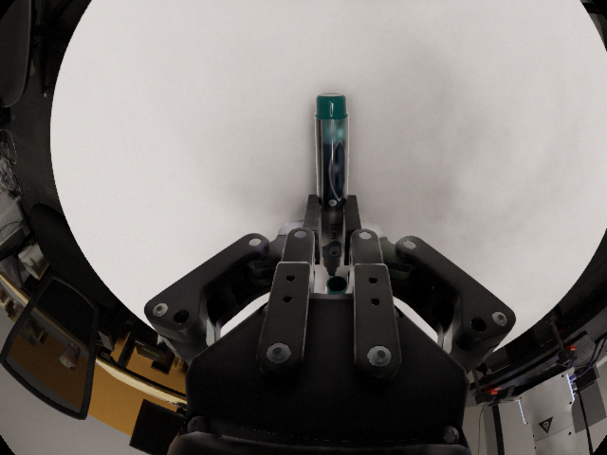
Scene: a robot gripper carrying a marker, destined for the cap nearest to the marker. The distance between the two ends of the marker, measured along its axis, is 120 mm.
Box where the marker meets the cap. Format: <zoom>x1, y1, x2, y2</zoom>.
<zoom>280, 240, 380, 340</zoom>
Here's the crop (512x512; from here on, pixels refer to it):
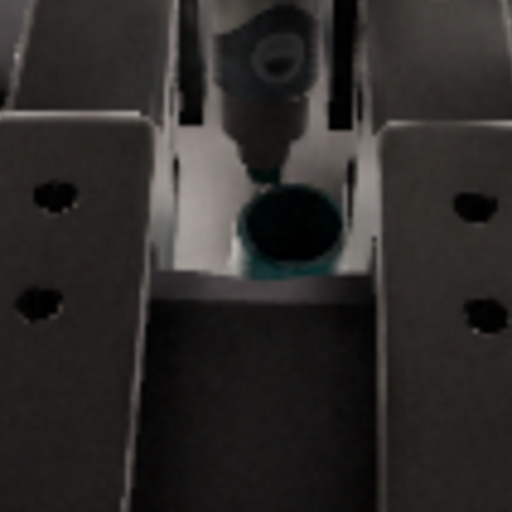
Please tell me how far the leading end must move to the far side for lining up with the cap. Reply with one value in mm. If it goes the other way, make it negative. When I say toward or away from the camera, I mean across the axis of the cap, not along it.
-1.8
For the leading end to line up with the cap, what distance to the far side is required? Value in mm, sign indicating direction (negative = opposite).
-1.8
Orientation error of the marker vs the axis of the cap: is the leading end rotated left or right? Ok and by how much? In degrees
1 degree right
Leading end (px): (268, 179)
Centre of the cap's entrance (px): (293, 224)
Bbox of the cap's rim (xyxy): [245, 188, 341, 262]
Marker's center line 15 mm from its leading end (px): (270, 105)
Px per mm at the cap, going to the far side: 5.4
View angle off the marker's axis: 40 degrees
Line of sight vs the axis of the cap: 39 degrees
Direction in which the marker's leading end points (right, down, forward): [0.06, 0.77, 0.63]
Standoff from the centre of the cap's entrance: 7.6 mm
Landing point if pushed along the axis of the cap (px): (267, 213)
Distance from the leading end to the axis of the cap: 4.3 mm
